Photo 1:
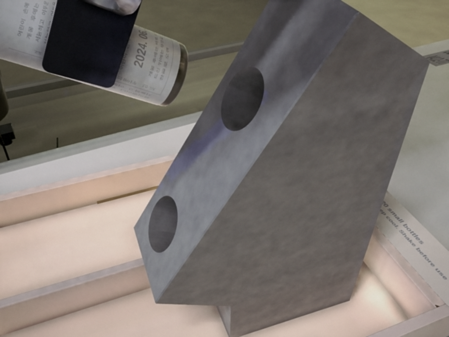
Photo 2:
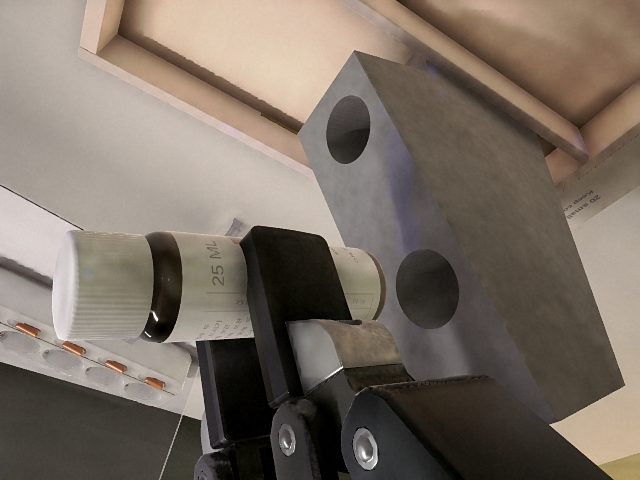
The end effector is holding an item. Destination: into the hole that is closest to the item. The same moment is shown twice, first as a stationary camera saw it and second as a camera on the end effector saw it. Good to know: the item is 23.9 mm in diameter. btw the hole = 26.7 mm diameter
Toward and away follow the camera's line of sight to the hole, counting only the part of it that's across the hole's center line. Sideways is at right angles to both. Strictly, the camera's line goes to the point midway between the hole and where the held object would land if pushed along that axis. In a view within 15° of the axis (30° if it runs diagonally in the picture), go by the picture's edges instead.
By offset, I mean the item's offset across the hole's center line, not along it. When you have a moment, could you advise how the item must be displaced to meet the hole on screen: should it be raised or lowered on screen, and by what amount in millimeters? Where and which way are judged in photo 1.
Raised, 1.3 mm
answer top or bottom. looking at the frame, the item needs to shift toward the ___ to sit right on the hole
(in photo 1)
top
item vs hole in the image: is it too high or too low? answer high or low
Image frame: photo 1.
low
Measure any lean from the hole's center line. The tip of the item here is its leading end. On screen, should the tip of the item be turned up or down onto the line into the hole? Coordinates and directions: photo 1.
down
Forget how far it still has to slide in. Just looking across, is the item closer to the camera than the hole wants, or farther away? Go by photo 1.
farther away
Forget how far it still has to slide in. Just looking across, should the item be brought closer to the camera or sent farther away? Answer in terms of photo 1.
closer
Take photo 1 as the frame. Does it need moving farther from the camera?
No.
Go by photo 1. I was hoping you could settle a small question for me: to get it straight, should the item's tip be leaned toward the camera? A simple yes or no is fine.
No
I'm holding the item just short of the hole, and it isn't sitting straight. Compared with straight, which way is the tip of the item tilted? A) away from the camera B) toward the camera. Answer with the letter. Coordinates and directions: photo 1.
B
